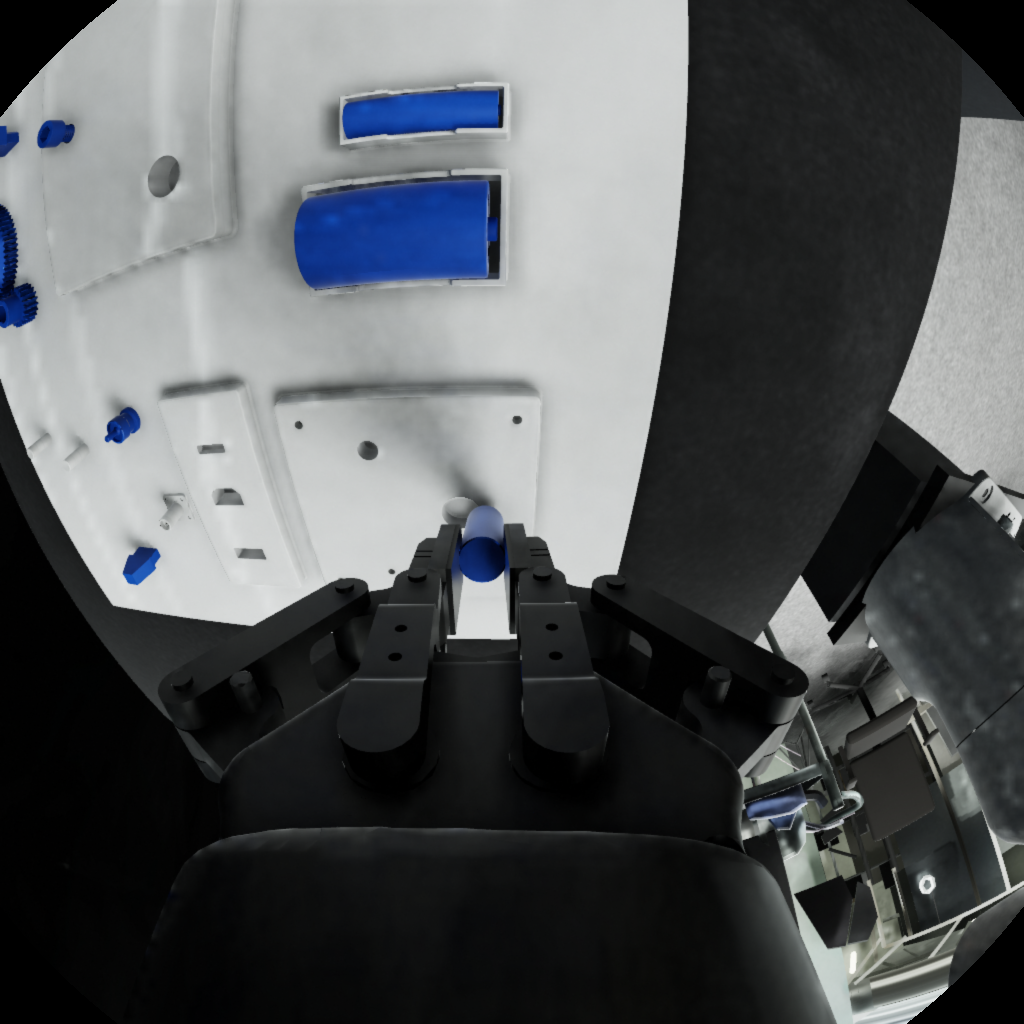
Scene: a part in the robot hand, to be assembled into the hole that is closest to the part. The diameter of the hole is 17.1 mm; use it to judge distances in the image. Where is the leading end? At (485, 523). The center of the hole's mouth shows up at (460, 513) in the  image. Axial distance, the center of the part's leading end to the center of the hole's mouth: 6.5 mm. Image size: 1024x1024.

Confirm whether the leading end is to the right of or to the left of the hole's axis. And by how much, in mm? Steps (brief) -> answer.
Leading end at (485, 523), hole at (460, 513)
Gap along the axis ≈ 6.5 mm
Pushed straight in, it lands at (485, 514)
Its miss has a component of 24.7 px right
Scale that way ≈ 2.25 px/mm
Offset = 24.7 / 2.25 = 11.0 mm
Final answer: 11.0 mm right
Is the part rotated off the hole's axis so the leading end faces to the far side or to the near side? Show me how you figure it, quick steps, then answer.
If it were straight, the part would be seen about 38° from end-on
It's seen about 14° from end-on
Its tail end leans 38 - 14 = 24° to the near side, so its leading end points to the far side
Final answer: far side
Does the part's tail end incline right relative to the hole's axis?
no
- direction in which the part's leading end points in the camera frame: [-0.04, -0.22, 0.97]
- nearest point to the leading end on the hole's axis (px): (459, 522)
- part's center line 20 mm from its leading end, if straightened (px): (484, 554)
